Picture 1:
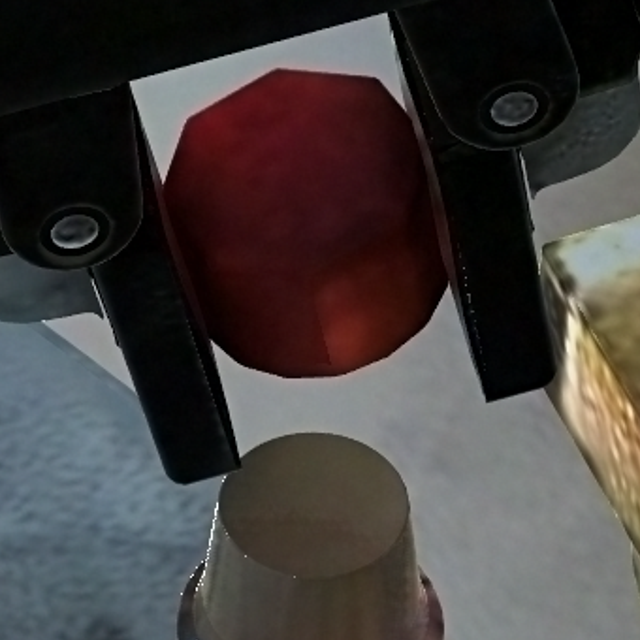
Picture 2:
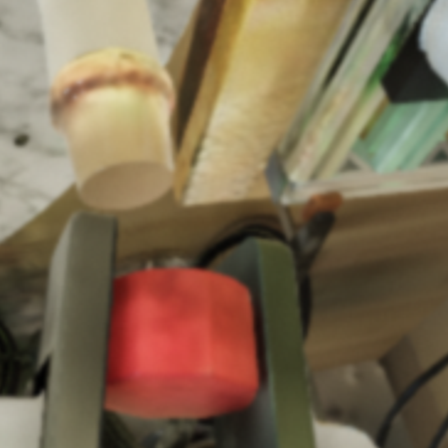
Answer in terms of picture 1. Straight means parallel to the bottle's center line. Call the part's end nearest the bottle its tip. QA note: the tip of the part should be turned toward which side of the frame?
Left
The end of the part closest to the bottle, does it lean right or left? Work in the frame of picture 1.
It leans right.
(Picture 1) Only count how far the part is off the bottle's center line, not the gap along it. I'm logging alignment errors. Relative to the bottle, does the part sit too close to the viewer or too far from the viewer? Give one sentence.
It sits too far from the viewer.
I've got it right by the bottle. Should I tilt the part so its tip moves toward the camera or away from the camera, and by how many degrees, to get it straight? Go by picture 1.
Tip toward the camera, 4.2°
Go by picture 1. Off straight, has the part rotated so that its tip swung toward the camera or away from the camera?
Away from the camera
